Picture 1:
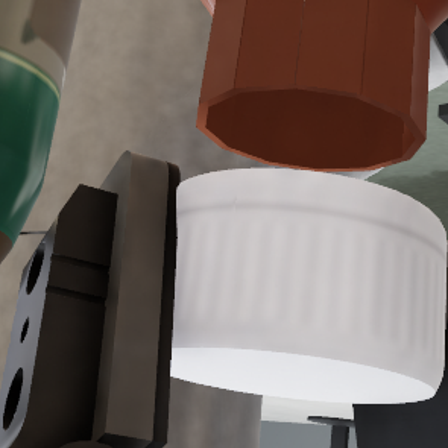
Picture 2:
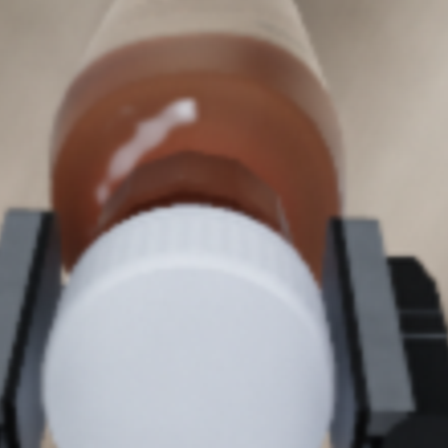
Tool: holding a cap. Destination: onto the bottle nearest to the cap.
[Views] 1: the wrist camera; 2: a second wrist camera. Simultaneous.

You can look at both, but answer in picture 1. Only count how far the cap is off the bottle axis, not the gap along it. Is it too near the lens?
Yes
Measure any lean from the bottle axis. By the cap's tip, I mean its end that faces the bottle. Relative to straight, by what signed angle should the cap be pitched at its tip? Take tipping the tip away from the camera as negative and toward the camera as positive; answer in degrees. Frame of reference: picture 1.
+2°
